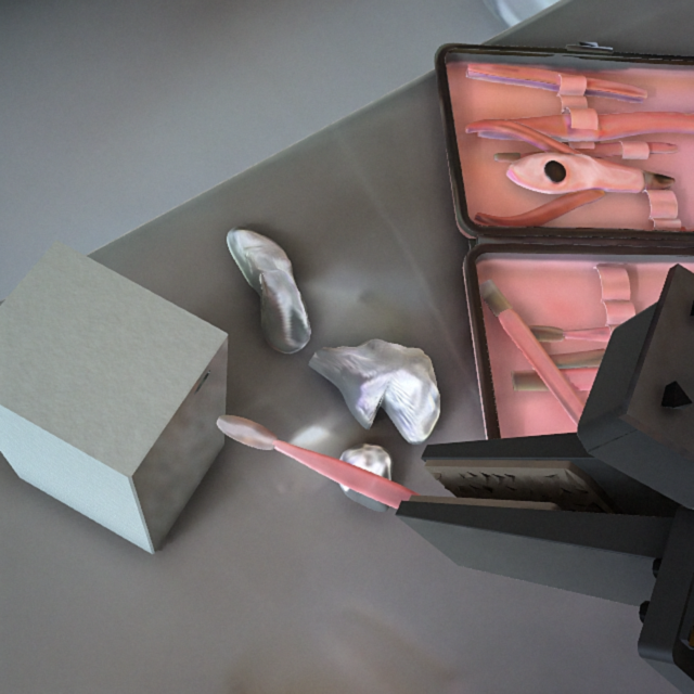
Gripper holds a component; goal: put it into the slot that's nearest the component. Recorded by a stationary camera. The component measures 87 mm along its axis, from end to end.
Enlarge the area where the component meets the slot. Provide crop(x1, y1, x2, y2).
crop(140, 300, 340, 500)
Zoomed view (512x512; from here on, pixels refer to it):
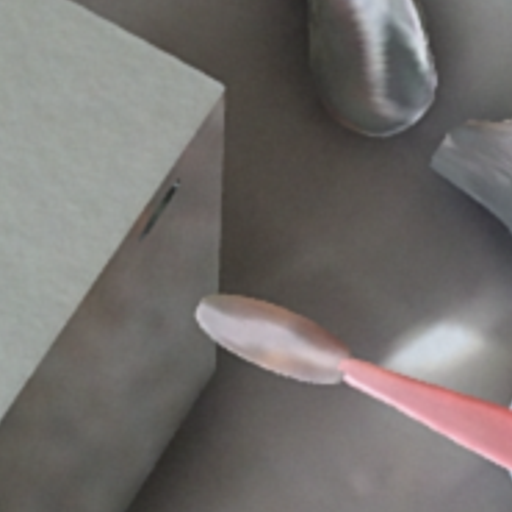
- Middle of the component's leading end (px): x=199, y=306
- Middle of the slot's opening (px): x=159, y=210
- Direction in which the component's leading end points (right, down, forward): [-0.92, -0.38, 0.01]
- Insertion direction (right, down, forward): [-0.88, -0.47, 0.09]
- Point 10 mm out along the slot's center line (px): x=245, y=258
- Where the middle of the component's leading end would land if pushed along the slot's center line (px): x=137, y=272
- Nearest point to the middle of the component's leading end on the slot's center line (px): x=222, y=245
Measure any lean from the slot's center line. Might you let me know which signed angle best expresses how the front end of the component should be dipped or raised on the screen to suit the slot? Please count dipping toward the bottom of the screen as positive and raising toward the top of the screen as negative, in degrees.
-6.3°
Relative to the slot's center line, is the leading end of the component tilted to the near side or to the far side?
Near side
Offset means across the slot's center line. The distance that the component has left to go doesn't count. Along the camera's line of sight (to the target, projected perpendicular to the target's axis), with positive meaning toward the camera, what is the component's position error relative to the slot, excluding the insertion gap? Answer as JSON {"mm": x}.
{"mm": -5.4}
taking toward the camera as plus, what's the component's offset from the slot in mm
-5.4 mm
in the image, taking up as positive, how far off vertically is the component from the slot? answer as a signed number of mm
-6.5 mm
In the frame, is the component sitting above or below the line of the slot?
Below
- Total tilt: 7.2°
